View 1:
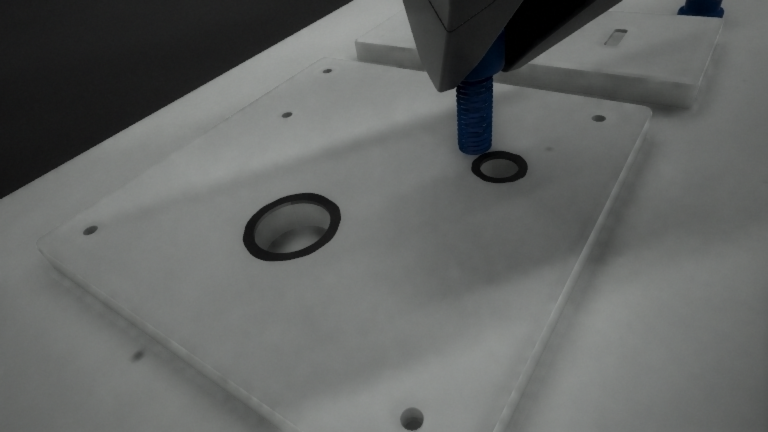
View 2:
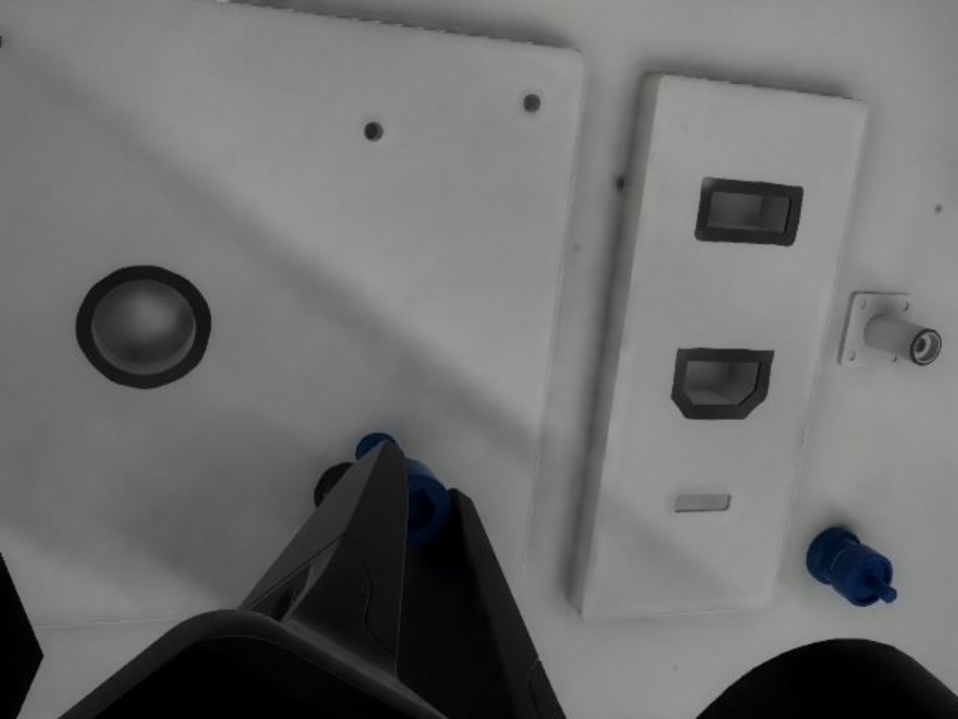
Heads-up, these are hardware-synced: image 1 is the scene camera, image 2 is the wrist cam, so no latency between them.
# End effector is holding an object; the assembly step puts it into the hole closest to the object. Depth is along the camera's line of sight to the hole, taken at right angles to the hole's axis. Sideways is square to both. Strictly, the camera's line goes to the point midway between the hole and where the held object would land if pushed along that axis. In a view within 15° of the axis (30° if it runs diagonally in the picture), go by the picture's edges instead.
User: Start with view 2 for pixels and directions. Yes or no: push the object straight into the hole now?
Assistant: No. Move the object 8.9 mm left and 4.8 mm away from the camera. Then slide it straight in.
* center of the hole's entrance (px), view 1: (499, 166)
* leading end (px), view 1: (474, 145)
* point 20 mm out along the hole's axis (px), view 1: (501, 86)
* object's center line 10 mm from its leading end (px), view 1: (474, 109)
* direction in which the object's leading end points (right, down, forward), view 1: [0.13, 0.75, 0.64]
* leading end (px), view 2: (376, 451)
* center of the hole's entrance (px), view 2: (346, 493)
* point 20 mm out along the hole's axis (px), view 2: (368, 537)
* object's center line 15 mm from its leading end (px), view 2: (395, 480)
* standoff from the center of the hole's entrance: 0.5 mm
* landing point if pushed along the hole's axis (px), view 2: (375, 450)
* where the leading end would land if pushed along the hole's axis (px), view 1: (474, 147)
